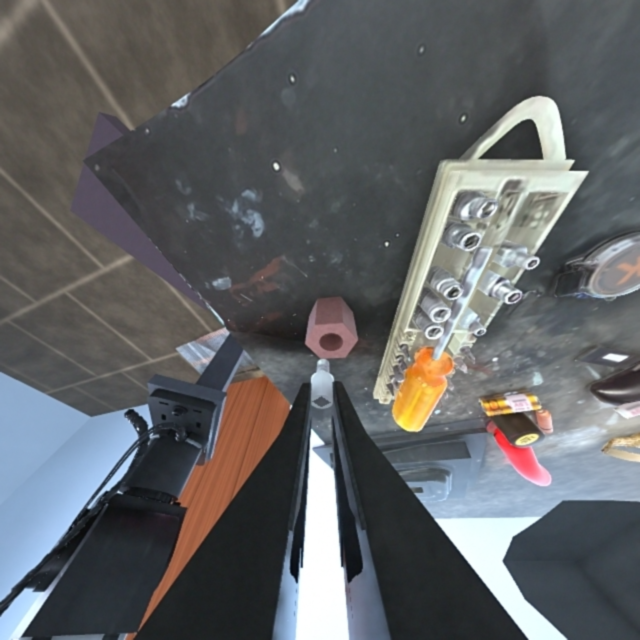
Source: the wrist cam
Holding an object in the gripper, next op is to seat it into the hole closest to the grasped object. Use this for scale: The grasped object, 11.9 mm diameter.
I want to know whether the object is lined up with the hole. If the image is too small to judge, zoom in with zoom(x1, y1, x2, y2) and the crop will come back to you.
zoom(240, 320, 370, 450)
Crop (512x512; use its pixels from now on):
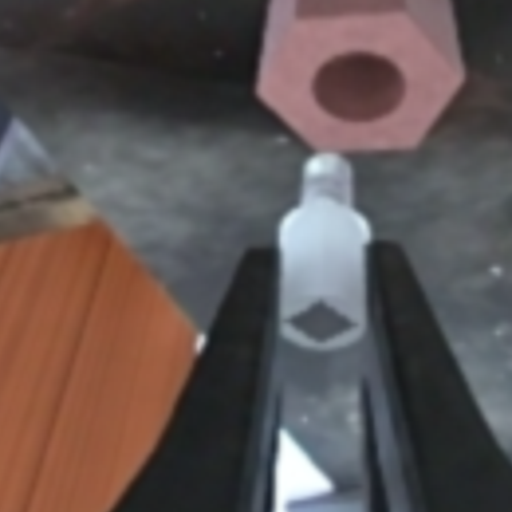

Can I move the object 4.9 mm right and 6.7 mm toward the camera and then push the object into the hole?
Not yet. That move goes the wrong way. Move the object 4.9 mm right and 6.7 mm away from the camera. Then slide it straight in.
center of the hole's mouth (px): (358, 88)
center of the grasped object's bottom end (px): (327, 169)
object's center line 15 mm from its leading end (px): (323, 254)
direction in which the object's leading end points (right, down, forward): [0.05, -0.56, 0.83]
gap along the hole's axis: 25.2 mm
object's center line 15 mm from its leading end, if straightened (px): (324, 255)
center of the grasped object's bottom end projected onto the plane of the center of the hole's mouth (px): (331, 59)
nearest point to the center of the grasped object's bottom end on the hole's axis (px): (360, 199)
